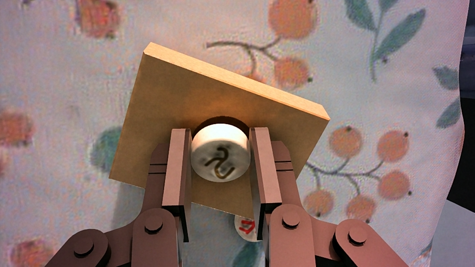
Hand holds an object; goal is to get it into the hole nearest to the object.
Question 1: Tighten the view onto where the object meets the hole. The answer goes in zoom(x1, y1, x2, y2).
zoom(160, 80, 270, 190)
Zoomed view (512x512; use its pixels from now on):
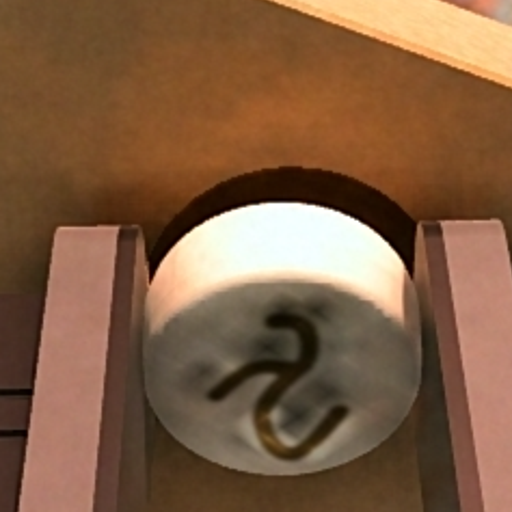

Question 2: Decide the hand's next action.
Swing the object's tail end 10° toward the viewer, pivoting on its leading end. Shift the object 1.0 mm to the right and 1.5 mm away from the viewer. Then push it straight in.
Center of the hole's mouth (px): (293,303)
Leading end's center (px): (281,304)
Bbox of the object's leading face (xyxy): [147, 196, 414, 402]
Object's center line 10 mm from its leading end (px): (283,381)
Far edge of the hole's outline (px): (290,429)
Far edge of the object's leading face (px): (279,402)
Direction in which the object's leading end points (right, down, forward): [-0.05, -0.61, 0.79]
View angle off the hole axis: 29°
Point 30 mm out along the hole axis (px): (290,503)
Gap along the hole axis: 2.8 mm
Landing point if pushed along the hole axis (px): (282,289)
